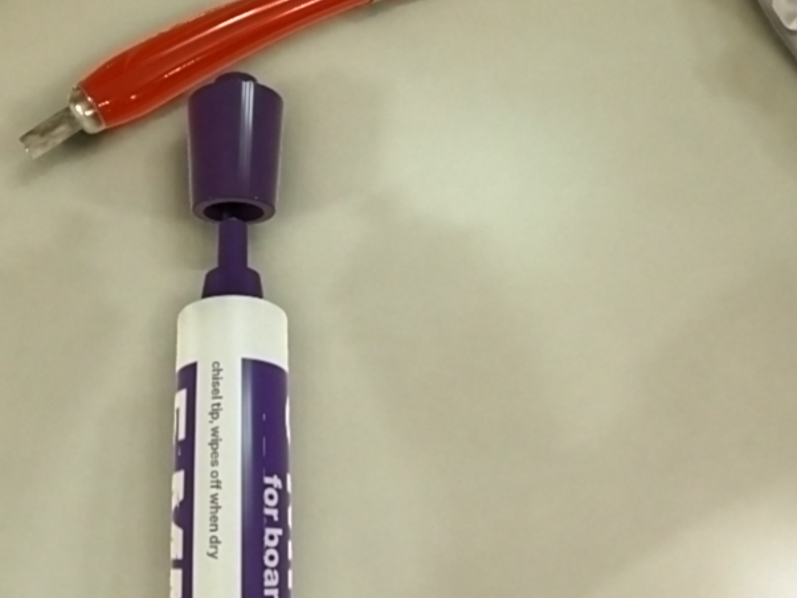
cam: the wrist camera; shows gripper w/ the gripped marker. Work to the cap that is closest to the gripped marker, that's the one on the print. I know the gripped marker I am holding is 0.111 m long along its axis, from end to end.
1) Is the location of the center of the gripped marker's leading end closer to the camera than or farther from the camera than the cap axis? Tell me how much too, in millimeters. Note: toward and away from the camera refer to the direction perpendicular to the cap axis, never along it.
closer, 8 mm

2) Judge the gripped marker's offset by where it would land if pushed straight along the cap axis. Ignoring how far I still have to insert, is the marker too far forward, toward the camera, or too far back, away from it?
It's too far forward.

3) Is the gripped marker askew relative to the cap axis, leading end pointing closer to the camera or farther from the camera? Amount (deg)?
farther, 14°
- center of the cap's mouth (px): [233, 212]
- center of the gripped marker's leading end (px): [233, 217]
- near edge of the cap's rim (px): [233, 201]
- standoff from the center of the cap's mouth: 4 mm
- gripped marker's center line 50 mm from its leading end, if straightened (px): [227, 515]
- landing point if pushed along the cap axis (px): [233, 197]
